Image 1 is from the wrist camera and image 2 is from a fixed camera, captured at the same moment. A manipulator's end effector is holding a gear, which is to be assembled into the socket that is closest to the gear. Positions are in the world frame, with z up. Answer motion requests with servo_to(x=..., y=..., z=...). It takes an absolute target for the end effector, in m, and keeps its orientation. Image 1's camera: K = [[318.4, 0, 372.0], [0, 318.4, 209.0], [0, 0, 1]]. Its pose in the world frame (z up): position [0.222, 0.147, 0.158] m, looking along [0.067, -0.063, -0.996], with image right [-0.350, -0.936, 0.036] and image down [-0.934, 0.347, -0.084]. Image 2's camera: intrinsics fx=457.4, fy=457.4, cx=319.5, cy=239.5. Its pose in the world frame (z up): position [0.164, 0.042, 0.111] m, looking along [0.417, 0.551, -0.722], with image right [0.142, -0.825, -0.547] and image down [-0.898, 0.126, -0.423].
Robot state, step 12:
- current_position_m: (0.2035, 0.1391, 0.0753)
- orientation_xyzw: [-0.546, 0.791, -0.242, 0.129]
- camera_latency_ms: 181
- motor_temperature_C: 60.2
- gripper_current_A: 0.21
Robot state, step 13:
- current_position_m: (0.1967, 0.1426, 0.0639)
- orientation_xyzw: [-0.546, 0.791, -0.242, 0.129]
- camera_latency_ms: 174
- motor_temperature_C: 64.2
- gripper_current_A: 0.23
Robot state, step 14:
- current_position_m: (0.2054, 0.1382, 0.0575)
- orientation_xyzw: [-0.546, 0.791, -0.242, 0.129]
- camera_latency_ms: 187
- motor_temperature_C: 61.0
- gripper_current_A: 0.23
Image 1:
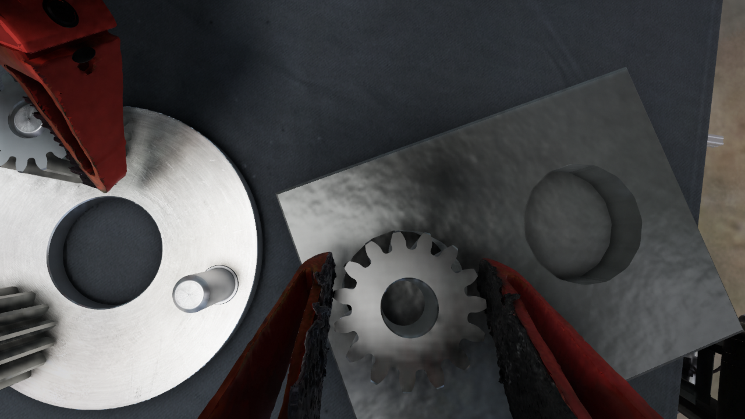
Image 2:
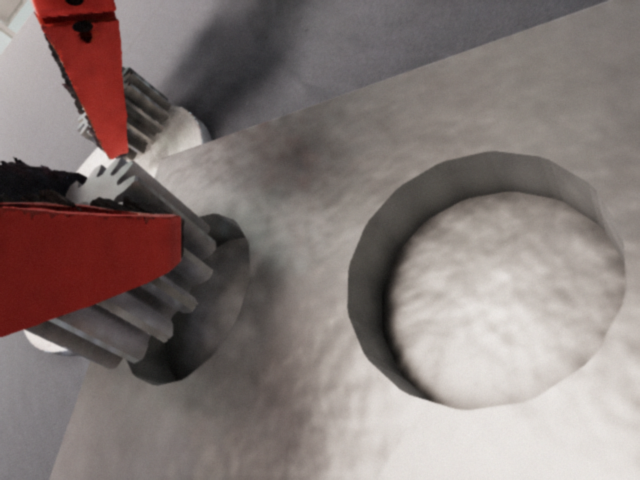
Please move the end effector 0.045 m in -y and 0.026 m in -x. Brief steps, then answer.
Now at (0.2054, 0.1382, 0.0575)
Move by (-0.0260, -0.0450, 0.0000)
x: 0.2054 - 0.0260 = 0.1794
y: 0.1382 - 0.0450 = 0.0932
z: 0.0575 + 0.0000 = 0.0575
So: servo_to(x=0.1794, y=0.0932, z=0.0575)
